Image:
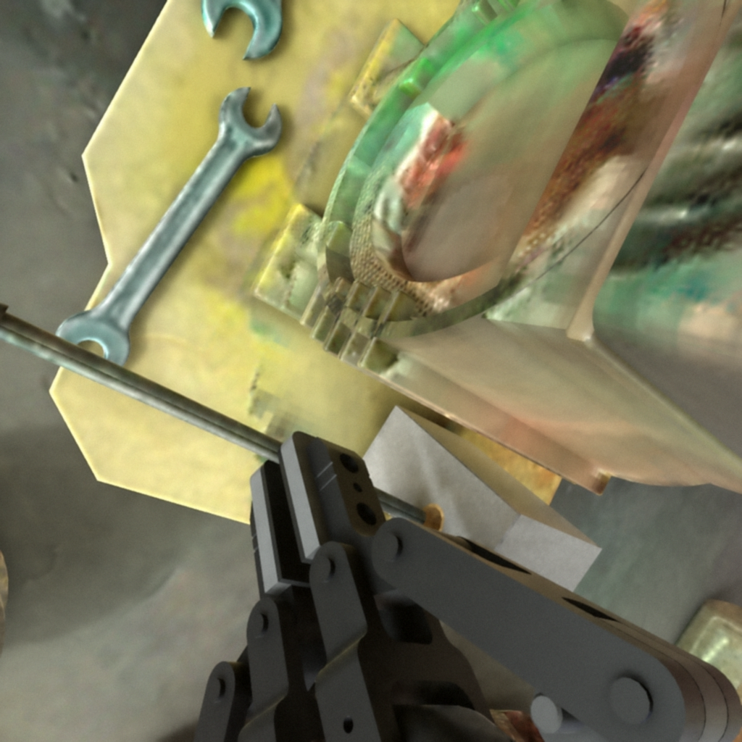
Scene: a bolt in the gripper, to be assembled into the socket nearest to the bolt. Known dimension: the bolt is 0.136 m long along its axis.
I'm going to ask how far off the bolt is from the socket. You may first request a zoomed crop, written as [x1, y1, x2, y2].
[350, 460, 460, 570]
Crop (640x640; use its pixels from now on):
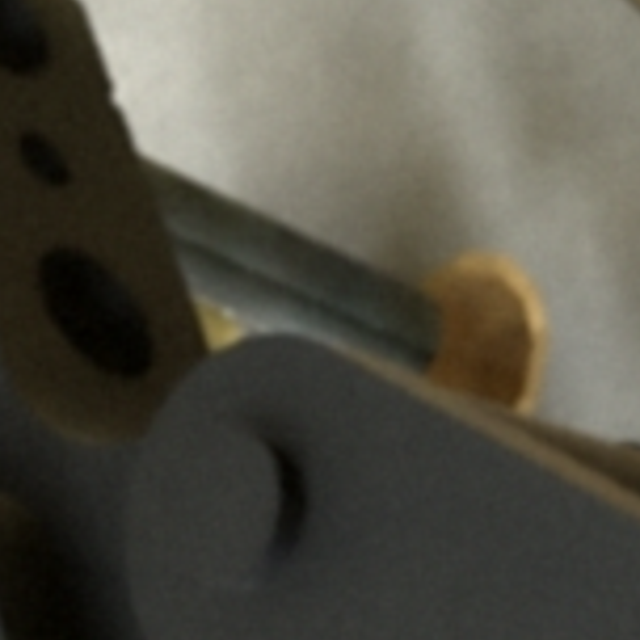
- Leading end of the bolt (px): x=407, y=337
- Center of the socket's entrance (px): x=464, y=361
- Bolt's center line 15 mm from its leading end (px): x=225, y=253
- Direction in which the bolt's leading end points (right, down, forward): [0.72, 0.45, 0.53]
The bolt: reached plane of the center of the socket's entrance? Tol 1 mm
Yes
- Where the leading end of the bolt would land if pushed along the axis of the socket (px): x=409, y=338
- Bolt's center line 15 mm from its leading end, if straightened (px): x=220, y=270
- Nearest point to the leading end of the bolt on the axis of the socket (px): x=462, y=360
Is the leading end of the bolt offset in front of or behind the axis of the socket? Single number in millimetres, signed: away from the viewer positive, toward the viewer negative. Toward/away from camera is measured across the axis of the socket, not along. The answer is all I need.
4.8
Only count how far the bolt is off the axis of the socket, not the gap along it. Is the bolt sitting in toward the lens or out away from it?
out
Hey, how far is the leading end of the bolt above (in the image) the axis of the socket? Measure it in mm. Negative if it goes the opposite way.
0.2
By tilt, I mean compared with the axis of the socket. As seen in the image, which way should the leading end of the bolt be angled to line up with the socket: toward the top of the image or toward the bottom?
top
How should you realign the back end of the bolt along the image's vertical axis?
Tilt it down
